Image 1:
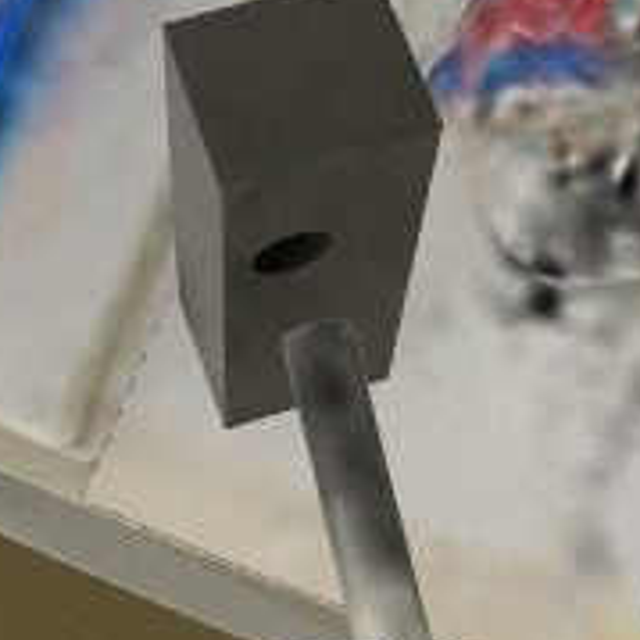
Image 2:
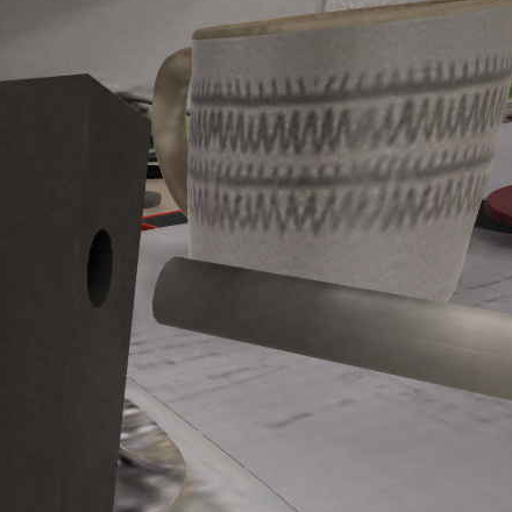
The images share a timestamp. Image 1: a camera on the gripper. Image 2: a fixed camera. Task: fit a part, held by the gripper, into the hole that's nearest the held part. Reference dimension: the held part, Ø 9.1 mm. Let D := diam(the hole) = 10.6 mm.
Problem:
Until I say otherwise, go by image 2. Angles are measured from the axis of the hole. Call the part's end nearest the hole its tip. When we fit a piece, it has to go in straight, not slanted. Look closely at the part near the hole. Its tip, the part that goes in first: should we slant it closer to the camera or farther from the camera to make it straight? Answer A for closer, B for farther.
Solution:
A
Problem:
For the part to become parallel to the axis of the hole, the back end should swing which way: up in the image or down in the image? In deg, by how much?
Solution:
up, 8°
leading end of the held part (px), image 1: (316, 328)
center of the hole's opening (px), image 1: (291, 253)
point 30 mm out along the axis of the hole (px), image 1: (375, 472)
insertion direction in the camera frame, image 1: [-0.37, -0.81, 0.45]
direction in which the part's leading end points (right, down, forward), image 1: [-0.25, -0.90, 0.35]
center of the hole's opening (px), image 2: (100, 269)
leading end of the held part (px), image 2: (164, 289)
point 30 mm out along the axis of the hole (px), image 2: (327, 275)
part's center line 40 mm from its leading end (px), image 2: (489, 352)
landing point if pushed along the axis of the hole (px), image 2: (98, 287)
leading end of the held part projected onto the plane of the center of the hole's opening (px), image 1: (290, 261)
